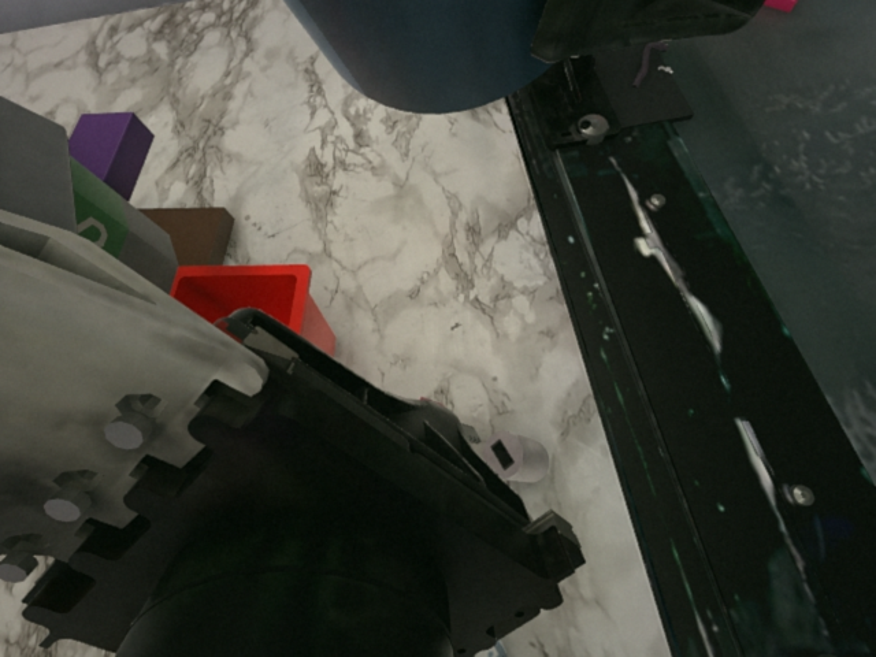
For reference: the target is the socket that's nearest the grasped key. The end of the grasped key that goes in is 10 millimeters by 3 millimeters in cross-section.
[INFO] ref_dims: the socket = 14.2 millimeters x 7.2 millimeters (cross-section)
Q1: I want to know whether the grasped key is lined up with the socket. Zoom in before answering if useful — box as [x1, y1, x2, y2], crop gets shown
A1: [420, 370, 560, 510]
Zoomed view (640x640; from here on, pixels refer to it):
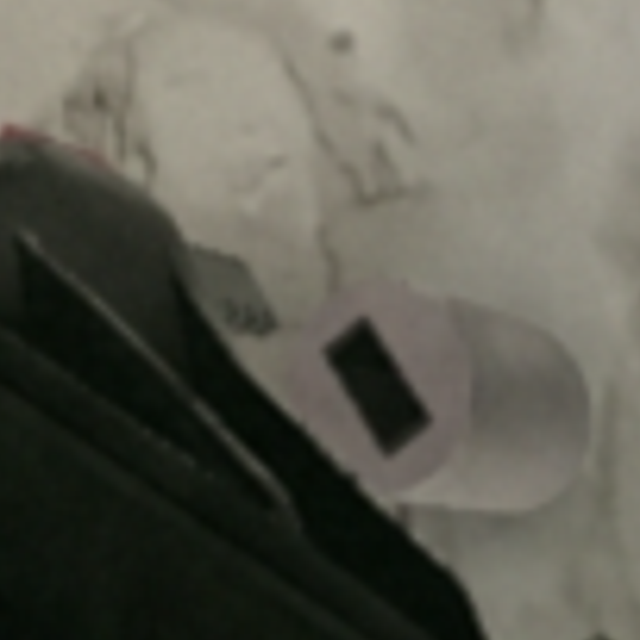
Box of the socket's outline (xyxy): [328, 323, 425, 449]
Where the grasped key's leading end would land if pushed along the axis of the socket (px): (375, 330)
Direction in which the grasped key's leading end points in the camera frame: [0.59, 0.35, 0.73]
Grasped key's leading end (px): (265, 302)
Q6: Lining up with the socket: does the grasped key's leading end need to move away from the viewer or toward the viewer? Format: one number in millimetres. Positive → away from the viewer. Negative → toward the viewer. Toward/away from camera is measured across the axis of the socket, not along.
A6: -1.4
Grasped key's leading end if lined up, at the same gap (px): (264, 361)
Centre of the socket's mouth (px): (375, 385)
